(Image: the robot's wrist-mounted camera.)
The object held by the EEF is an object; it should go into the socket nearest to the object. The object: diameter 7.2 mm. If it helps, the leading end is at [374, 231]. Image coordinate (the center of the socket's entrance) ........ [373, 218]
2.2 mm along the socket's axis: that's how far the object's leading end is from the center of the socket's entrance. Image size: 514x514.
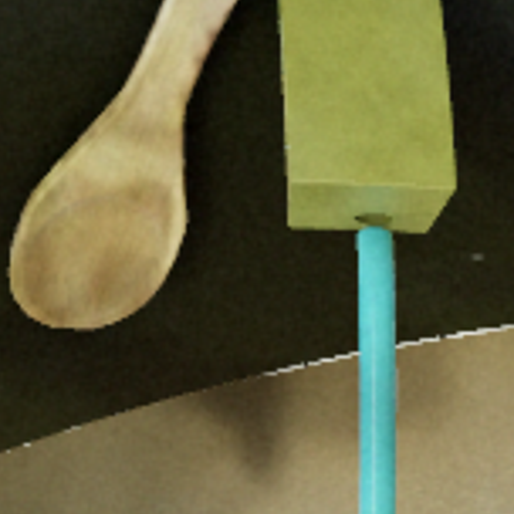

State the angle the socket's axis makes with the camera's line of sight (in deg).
72.9
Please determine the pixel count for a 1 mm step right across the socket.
4.9
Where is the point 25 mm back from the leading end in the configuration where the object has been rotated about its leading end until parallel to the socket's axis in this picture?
[377, 343]
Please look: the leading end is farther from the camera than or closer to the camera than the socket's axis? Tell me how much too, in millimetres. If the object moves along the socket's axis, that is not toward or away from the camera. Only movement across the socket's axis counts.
Can't tell exactly from this view: somewhere between 6 mm closer and 5 mm farther. I'd look again from closer, or from another side.
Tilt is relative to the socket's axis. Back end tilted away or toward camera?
toward
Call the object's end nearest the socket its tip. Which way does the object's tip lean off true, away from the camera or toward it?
Away
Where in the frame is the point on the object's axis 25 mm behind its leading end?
[377, 339]
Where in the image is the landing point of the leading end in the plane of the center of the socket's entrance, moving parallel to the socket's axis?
[374, 222]
